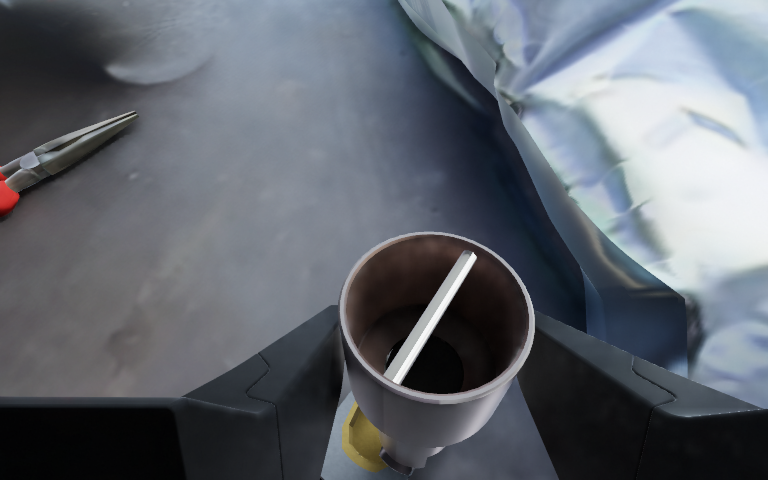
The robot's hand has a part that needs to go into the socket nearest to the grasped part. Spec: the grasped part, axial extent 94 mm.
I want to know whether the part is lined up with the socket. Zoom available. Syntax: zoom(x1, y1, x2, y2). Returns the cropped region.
zoom(320, 230, 570, 480)
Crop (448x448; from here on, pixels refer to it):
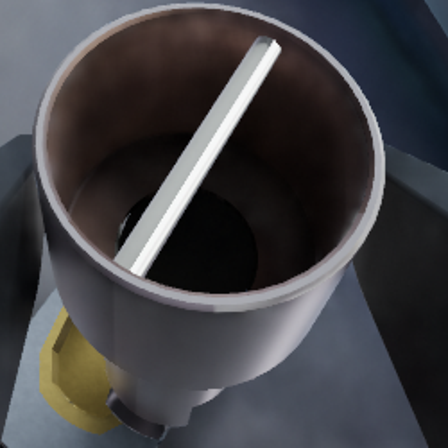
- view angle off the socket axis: 7.3°
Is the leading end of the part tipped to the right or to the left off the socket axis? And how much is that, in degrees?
left, 2.3°
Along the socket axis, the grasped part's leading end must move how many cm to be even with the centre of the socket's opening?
Hard to tell from nearly end-on: about 0.00 to 1.10 cm. A side view would help.
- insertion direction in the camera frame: [0.05, 0.50, 0.86]
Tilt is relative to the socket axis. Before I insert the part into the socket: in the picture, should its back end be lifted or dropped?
Dropped
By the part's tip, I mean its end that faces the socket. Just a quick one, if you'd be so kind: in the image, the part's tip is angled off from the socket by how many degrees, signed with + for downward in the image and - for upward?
+10.0°
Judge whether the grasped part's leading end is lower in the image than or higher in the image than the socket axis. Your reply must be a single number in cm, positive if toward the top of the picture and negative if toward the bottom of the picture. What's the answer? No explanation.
-0.54
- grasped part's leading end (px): (168, 356)
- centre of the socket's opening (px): (114, 333)
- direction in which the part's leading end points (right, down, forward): [0.01, 0.64, 0.77]
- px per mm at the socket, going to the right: 4.3
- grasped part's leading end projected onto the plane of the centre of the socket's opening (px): (167, 358)
